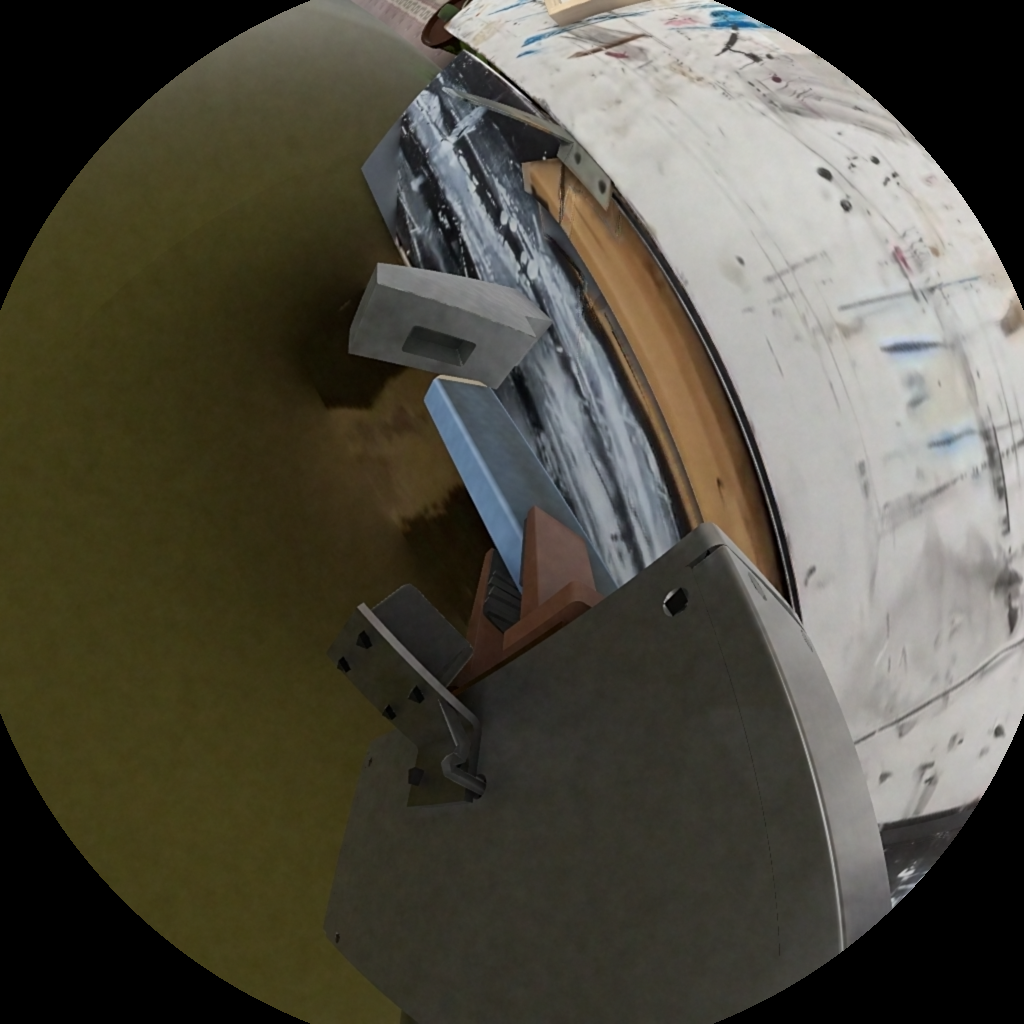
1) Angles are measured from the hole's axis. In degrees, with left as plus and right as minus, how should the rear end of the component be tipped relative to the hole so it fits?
+11°
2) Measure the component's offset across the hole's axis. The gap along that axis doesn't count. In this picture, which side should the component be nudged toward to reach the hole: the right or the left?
It should be nudged toward the left.
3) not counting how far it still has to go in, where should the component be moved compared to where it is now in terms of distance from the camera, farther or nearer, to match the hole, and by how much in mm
nearer, 16.8 mm
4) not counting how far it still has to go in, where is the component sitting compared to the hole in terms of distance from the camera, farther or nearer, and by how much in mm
farther, 16.8 mm
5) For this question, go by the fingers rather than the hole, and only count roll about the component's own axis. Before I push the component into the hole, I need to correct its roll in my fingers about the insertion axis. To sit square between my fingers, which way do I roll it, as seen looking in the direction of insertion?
Clockwise
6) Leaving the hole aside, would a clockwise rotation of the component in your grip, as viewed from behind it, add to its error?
No
